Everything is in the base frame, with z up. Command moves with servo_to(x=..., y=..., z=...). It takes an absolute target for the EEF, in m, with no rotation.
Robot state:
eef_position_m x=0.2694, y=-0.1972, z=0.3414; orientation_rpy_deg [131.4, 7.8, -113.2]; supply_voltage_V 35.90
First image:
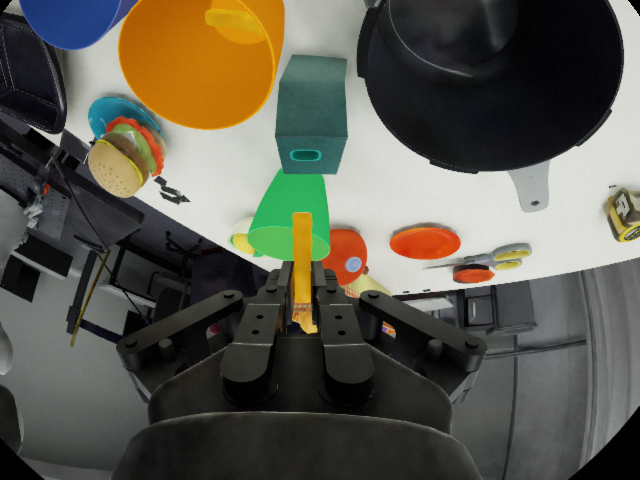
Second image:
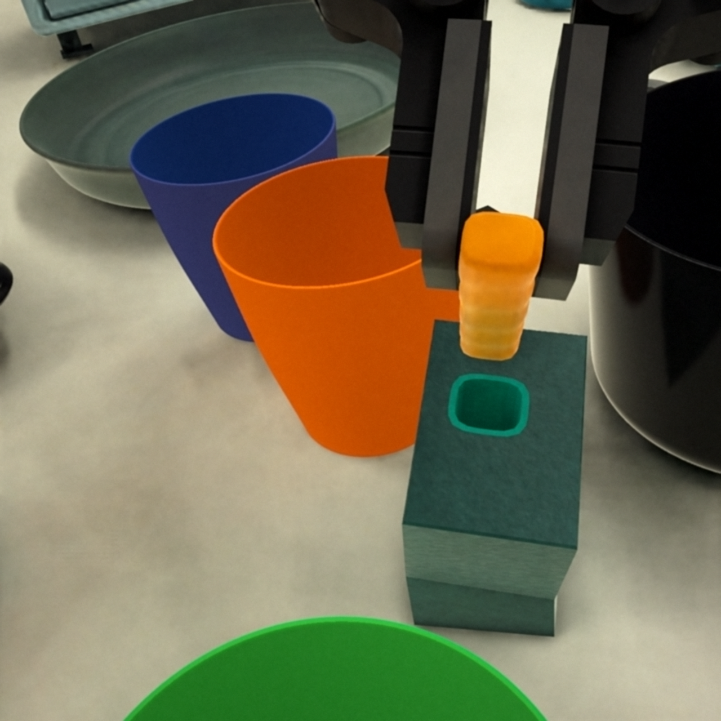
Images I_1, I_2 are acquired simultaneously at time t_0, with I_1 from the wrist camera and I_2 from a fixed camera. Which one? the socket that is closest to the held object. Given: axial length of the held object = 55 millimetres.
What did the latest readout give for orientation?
[131.4, 7.8, -113.2]
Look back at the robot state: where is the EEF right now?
x=0.2694, y=-0.1972, z=0.3414
